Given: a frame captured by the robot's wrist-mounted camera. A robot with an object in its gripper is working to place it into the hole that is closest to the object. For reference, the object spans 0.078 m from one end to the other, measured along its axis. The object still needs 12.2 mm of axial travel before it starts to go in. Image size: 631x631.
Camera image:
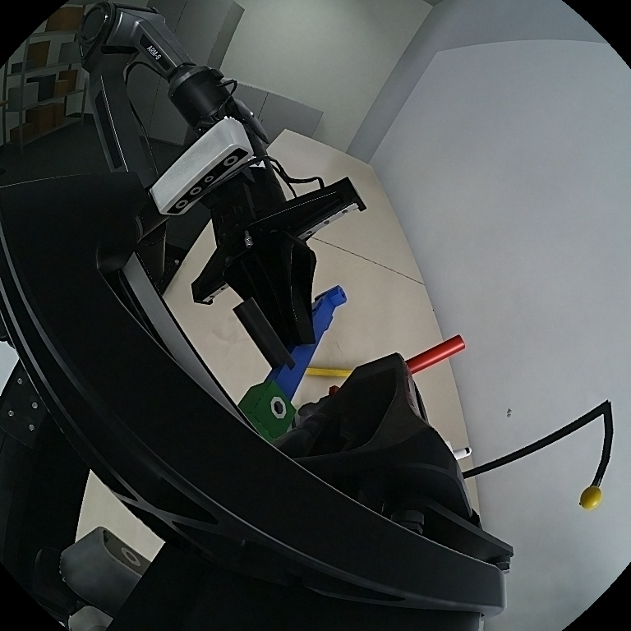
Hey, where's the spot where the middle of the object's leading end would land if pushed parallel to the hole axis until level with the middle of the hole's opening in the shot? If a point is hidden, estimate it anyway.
[279, 418]
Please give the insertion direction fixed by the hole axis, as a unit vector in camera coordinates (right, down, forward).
[-0.83, 0.38, 0.41]
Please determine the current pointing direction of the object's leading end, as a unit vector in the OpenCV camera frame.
[-0.86, 0.44, 0.26]
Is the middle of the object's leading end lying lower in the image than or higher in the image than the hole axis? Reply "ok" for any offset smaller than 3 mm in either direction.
Lower
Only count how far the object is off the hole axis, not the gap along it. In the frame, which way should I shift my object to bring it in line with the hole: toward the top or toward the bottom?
top
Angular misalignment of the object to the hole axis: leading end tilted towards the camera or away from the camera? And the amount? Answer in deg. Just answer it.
Towards, 8 degrees
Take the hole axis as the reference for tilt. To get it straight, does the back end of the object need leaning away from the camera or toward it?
Toward the camera
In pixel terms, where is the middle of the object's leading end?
[299, 413]
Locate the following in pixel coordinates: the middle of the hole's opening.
[278, 407]
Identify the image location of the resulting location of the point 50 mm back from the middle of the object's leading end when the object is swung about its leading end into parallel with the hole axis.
[403, 382]
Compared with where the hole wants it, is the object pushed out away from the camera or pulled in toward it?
Pulled in
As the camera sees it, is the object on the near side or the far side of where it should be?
the near side
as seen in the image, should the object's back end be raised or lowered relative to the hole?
it should be lowered.
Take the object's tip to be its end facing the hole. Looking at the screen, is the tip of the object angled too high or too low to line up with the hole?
Too low
